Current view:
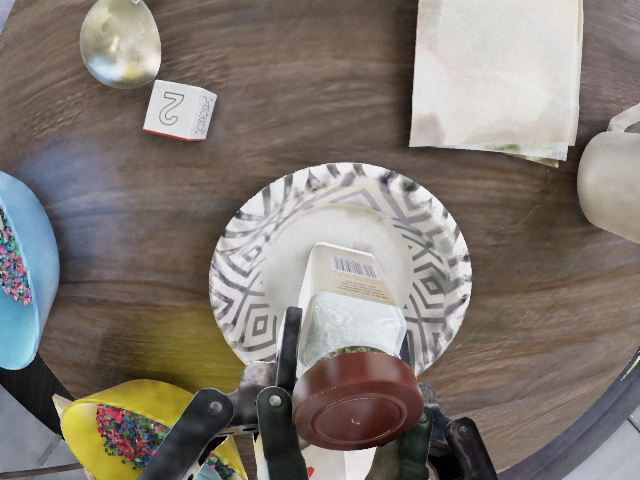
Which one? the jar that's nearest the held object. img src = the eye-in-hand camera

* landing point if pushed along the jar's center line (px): [353, 382]
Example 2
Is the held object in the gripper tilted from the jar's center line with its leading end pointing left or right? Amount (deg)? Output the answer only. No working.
0 deg
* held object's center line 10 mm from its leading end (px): [358, 416]
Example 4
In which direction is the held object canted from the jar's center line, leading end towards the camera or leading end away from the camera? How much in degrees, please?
towards, 9 deg
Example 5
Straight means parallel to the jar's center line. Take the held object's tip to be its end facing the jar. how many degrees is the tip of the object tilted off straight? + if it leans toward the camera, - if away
+9°
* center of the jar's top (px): [354, 382]
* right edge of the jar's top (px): [405, 373]
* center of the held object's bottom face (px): [355, 393]
